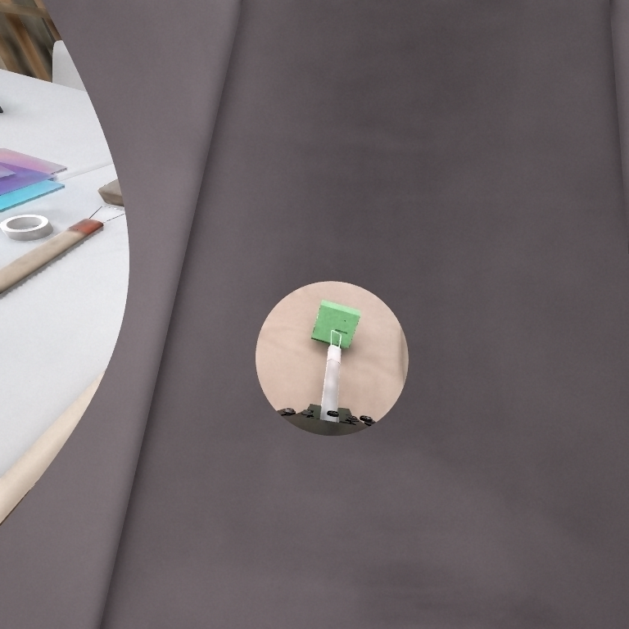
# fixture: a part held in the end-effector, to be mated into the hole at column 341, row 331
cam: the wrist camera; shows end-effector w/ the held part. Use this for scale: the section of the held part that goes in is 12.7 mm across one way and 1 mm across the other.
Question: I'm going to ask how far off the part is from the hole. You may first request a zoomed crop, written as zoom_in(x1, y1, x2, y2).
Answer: zoom_in(290, 290, 390, 390)
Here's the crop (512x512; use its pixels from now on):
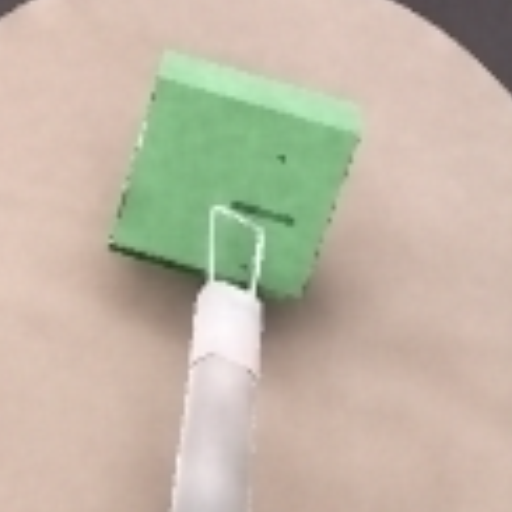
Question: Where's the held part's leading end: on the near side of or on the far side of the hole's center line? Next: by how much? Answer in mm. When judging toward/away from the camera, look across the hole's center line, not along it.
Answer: 0.2 mm to the far side
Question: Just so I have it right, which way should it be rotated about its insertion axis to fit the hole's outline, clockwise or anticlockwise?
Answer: Anticlockwise
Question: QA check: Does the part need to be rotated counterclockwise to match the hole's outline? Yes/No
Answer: Yes
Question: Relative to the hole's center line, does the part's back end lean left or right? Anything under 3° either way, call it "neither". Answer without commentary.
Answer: neither
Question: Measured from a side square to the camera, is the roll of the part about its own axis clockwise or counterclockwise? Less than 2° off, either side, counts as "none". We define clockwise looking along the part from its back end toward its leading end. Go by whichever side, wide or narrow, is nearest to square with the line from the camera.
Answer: clockwise
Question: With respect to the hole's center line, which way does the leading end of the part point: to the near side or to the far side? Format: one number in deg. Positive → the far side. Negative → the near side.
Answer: -9
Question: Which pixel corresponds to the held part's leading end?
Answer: (237, 215)
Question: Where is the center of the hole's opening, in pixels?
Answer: (263, 213)
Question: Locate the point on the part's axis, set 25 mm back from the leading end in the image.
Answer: (230, 293)
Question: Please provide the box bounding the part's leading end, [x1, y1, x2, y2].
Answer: [213, 201, 262, 229]
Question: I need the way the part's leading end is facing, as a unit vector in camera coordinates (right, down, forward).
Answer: [0.13, -0.53, 0.84]
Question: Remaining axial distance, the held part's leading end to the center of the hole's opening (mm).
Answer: 1.3 mm
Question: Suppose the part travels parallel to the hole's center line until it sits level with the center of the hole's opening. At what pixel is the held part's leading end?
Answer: (238, 212)
